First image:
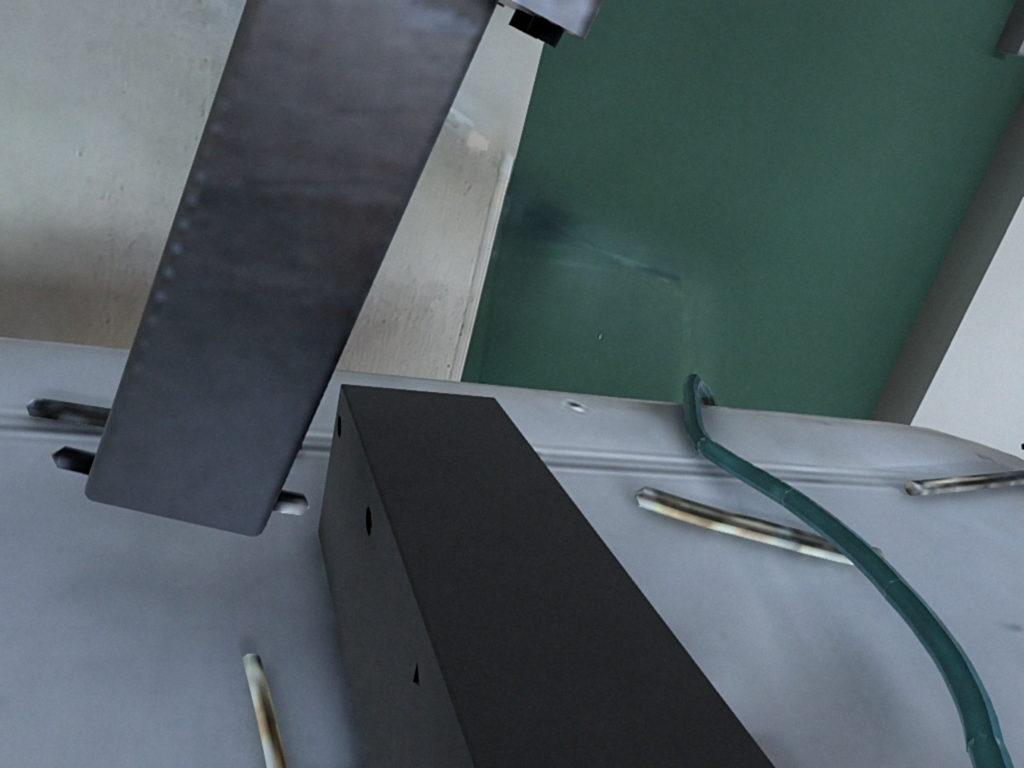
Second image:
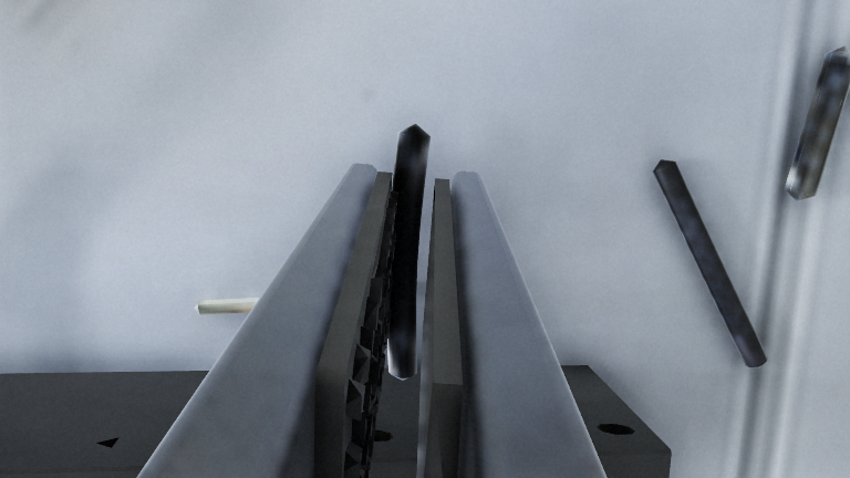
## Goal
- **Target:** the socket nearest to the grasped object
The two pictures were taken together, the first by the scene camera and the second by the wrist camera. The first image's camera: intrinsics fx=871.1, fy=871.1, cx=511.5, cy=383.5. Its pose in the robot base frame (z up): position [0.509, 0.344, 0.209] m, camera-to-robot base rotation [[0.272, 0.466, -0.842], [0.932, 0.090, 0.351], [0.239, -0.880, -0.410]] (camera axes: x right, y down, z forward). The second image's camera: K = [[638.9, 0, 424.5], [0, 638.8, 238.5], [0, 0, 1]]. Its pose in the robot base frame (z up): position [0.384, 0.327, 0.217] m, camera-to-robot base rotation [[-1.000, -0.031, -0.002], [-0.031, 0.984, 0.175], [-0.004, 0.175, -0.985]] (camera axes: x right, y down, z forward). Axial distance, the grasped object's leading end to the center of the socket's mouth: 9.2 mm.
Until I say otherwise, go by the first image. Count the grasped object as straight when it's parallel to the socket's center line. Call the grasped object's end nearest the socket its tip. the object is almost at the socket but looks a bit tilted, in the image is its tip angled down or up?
its tip is angled down.

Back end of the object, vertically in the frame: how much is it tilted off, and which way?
8°, up
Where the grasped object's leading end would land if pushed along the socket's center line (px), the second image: [400, 435]
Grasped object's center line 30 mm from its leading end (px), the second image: [410, 194]

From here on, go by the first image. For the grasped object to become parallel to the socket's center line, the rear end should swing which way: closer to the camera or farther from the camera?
Farther

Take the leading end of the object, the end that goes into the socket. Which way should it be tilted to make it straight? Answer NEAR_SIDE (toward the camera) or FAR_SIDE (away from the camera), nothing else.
NEAR_SIDE
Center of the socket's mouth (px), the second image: [374, 435]
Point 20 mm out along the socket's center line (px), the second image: [376, 313]
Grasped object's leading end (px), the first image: [310, 506]

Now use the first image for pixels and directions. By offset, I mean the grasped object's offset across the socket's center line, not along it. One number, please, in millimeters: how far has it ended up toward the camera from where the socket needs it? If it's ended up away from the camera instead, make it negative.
-4 mm

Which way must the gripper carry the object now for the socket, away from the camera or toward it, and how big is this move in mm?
Toward the camera, 4 mm.
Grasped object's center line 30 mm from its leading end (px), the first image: [120, 469]
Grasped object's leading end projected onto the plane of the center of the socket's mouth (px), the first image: [365, 508]
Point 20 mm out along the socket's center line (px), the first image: [244, 516]
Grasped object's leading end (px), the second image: [401, 380]
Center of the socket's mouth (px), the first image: [368, 521]
